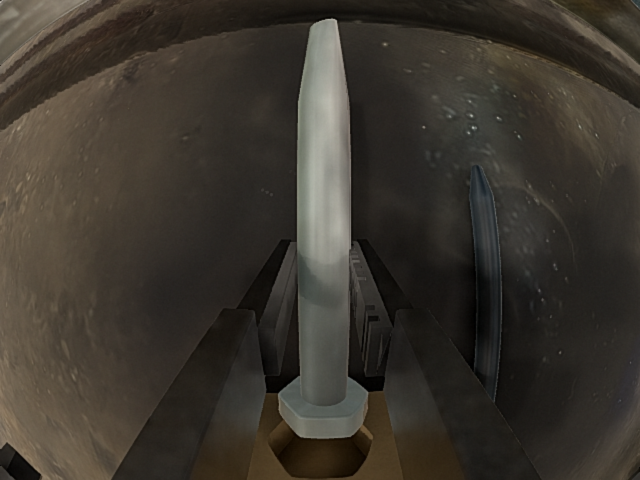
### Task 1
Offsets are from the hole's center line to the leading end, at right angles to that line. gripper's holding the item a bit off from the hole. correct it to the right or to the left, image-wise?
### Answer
to the left
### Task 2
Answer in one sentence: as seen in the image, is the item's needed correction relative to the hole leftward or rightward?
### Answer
Its needed correction is leftward.
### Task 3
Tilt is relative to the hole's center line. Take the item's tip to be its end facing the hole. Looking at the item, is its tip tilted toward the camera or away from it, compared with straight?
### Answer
toward
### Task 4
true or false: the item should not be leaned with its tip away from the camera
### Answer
false
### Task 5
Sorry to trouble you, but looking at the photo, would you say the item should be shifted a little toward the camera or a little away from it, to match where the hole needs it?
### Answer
toward
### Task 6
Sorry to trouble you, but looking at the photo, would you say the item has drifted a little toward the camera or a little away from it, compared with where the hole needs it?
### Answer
away
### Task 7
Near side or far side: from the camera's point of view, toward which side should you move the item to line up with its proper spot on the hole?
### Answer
Near side
